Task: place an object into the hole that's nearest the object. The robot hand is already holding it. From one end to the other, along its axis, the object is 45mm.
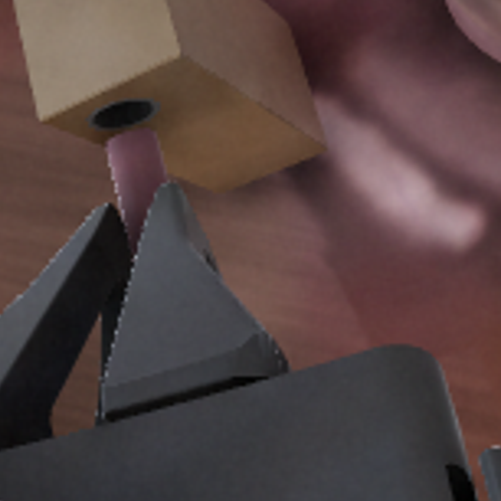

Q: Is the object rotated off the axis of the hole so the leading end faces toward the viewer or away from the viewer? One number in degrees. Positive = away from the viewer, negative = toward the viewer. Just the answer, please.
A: 0.0
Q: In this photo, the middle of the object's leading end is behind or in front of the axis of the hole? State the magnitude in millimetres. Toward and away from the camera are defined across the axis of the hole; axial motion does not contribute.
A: behind, 5 mm
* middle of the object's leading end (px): [131, 140]
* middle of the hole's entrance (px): [123, 114]
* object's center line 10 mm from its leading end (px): [143, 189]
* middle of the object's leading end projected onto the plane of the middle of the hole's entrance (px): [126, 123]
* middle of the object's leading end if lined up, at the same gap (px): [127, 131]
